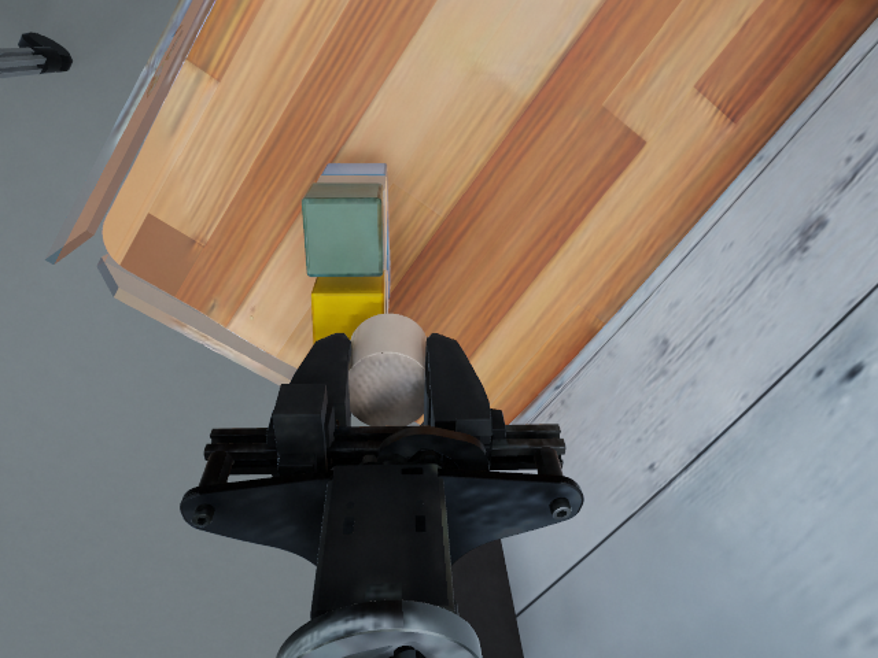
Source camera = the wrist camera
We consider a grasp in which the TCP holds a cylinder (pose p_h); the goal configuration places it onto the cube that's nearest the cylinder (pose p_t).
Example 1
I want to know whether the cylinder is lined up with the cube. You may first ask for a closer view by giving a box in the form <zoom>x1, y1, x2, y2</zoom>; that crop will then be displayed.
<zoom>240, 200, 550, 510</zoom>
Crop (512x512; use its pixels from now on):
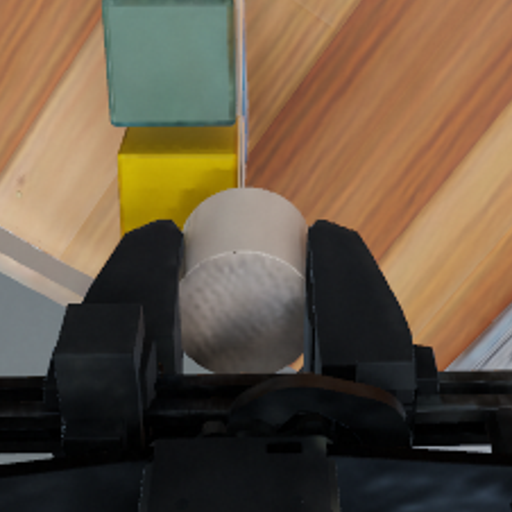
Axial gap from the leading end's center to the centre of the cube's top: 22.2 mm
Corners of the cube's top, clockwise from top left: (114, 154), (237, 155), (238, 262), (121, 262)
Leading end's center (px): (246, 246)
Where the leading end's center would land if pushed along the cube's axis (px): (248, 203)
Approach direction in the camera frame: [-0.05, -0.42, 0.90]
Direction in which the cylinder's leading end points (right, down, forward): [-0.06, -0.43, 0.90]
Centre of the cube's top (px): (178, 209)

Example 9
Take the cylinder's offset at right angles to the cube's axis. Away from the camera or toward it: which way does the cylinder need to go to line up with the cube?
away

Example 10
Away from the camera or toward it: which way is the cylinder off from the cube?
toward

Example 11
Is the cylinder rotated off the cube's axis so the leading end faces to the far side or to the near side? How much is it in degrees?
0.0 deg

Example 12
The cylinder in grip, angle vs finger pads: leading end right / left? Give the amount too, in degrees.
Right, 0.1 deg
